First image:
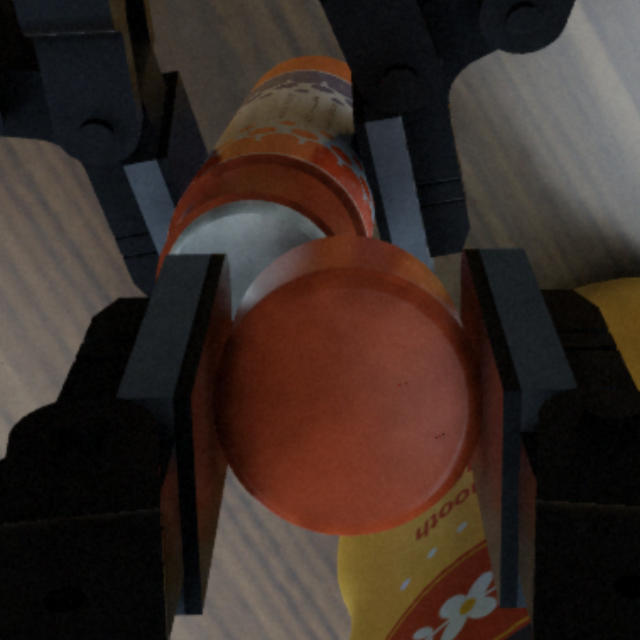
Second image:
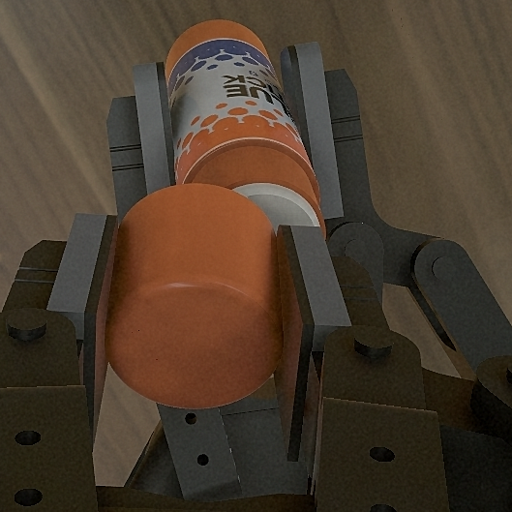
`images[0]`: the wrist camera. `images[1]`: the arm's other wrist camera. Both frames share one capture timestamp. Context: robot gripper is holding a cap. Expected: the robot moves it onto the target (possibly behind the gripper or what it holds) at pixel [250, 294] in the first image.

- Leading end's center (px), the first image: (346, 351)
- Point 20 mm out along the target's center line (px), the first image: (225, 356)
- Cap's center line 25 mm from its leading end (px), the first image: (348, 407)
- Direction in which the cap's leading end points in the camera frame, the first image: [-0.02, -0.04, 1.00]
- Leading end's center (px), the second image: (196, 249)
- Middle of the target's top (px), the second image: (260, 246)
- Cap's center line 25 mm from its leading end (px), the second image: (193, 352)
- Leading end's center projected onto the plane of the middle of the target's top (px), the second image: (192, 226)
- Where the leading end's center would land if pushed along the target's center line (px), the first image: (351, 325)

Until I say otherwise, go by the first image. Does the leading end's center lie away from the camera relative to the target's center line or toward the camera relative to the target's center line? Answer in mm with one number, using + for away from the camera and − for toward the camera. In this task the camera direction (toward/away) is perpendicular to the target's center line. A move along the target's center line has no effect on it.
0

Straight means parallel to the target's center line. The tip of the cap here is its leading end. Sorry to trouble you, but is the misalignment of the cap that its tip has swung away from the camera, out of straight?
Yes

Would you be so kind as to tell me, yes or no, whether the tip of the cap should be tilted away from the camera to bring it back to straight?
No

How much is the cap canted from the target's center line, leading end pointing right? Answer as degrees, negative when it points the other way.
-2

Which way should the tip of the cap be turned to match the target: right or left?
Right

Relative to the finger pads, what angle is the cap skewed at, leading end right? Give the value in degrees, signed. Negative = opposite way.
0

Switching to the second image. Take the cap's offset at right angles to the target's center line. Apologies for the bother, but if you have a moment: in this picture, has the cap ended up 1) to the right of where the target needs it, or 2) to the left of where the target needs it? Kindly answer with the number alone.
2

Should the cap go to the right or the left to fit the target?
It should go to the right.
